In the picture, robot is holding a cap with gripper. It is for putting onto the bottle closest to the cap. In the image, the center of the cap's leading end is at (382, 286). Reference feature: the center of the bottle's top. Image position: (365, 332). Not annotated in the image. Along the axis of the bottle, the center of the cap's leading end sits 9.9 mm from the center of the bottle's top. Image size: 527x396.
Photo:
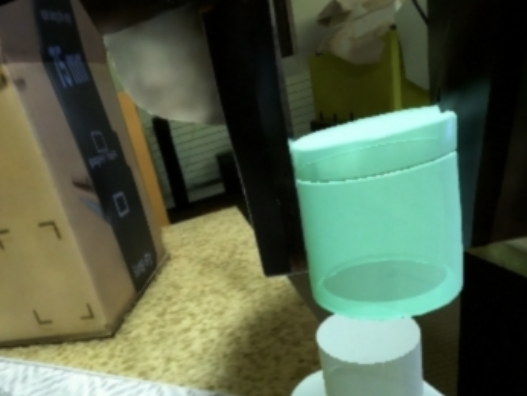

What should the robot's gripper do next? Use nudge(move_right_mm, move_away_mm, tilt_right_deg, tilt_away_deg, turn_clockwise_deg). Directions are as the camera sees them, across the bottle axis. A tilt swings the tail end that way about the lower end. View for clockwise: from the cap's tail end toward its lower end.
nudge(-3.3, 0.9, 0, -3, 0)
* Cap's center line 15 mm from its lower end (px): (374, 198)
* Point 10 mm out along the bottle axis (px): (360, 284)
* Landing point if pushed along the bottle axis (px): (386, 334)
